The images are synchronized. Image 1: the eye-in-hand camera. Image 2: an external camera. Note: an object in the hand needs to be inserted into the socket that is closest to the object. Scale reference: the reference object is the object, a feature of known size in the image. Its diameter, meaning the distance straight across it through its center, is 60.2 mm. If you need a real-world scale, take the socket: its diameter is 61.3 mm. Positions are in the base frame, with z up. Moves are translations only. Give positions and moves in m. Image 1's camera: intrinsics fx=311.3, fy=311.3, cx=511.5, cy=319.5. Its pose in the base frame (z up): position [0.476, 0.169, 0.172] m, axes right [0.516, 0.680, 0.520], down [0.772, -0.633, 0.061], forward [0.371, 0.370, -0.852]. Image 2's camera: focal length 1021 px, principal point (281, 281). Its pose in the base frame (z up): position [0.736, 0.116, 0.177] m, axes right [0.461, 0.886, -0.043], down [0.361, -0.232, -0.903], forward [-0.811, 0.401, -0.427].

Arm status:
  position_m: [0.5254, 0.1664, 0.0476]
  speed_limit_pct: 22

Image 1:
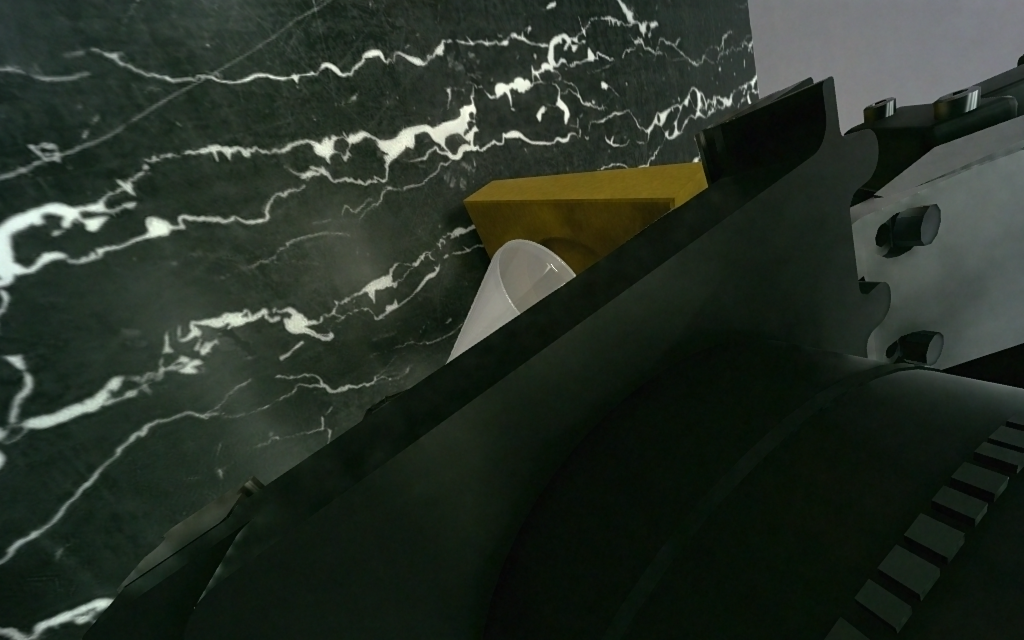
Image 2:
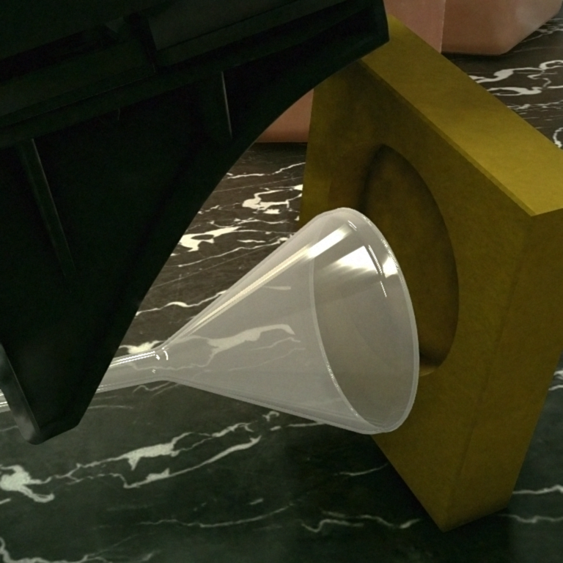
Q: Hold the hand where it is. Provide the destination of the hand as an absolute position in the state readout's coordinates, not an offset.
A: [0.5254, 0.1664, 0.0476]
